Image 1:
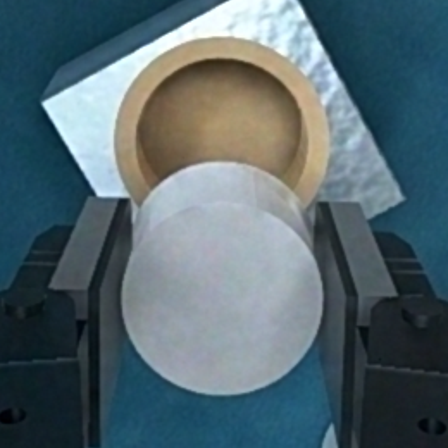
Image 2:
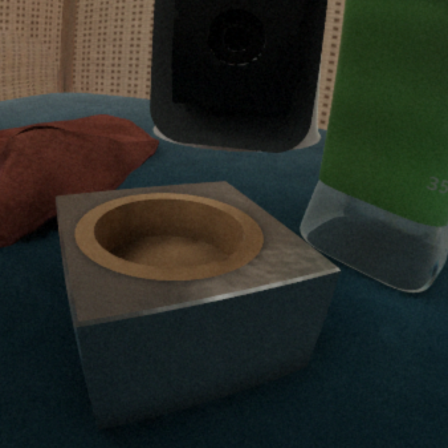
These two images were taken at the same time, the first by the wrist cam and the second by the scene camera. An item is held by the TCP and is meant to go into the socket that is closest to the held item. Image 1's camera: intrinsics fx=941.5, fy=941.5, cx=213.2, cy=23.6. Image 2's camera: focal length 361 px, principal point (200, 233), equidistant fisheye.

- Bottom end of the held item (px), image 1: (223, 256)
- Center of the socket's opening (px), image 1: (222, 143)
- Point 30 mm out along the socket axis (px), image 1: (229, 199)
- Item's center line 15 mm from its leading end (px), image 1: (222, 290)
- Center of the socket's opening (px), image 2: (169, 227)
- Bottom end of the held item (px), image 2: (237, 127)
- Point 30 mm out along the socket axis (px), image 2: (177, 89)
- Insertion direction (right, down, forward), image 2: [-0.08, 0.88, 0.46]
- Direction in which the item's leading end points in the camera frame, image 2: [0.00, 0.86, 0.50]
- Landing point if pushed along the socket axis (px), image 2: (225, 234)
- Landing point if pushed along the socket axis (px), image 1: (218, 205)
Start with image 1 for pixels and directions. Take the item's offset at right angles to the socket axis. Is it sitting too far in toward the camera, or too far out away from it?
Too far out away from it
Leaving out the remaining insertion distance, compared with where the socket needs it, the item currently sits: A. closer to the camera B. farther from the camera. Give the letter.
B
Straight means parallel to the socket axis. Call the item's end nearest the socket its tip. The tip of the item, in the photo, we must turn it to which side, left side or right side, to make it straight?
left
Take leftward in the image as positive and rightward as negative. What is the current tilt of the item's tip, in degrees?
-3°
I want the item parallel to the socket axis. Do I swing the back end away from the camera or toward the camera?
Away
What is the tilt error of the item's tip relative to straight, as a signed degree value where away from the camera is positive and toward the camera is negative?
+4°
